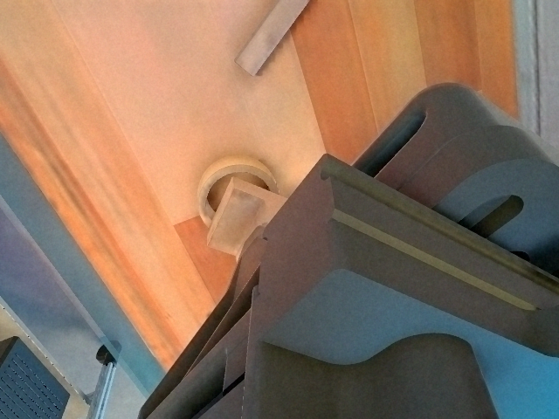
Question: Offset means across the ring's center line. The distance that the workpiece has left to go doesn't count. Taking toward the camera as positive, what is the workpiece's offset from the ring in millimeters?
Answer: -1.1 mm
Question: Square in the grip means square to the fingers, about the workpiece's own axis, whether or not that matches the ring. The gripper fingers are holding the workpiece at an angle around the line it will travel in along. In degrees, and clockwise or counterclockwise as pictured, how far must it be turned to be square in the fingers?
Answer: 3 degrees, clockwise
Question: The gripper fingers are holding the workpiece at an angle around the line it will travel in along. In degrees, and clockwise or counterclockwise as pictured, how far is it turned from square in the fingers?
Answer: 3 degrees, counterclockwise
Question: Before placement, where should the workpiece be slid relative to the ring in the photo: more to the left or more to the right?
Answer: It should be slid more to the left.
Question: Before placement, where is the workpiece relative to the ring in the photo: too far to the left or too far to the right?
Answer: It's too far to the right.
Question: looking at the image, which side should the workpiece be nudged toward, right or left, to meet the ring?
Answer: left
